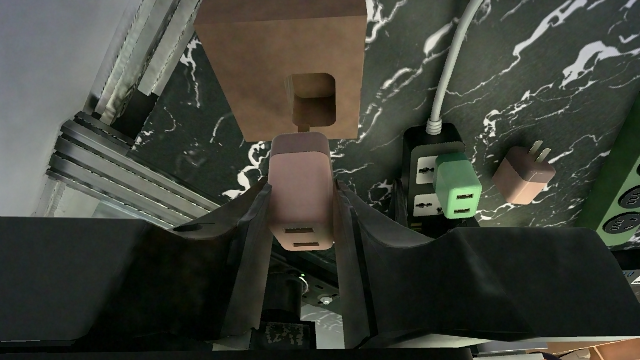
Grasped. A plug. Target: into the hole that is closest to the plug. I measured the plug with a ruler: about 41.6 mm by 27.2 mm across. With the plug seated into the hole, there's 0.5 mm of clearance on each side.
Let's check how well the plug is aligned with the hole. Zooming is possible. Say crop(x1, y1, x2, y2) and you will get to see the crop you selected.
crop(160, 40, 430, 310)
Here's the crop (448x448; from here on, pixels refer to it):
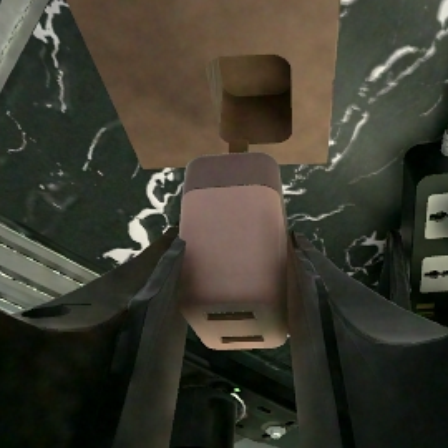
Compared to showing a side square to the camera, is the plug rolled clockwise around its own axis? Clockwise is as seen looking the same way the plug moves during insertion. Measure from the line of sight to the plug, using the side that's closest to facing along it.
No
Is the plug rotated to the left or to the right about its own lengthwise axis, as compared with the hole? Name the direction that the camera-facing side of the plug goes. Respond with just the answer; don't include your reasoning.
Left
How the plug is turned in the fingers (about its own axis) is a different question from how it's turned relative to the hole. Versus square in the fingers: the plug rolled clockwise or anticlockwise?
Anticlockwise
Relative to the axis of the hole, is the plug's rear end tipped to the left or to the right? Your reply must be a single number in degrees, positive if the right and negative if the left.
0.3
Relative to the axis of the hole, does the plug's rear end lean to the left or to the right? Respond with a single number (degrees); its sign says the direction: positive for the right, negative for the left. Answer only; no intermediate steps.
0.3
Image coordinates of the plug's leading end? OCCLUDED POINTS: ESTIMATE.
(242, 152)
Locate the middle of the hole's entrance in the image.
(252, 104)
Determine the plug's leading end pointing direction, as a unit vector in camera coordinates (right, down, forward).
[0.00, -0.86, 0.52]
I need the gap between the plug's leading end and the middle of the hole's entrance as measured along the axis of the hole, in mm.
22.5 mm
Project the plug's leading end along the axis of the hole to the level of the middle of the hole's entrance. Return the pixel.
(244, 103)
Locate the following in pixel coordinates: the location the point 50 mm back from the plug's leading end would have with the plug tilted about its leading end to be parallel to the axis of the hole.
(236, 292)
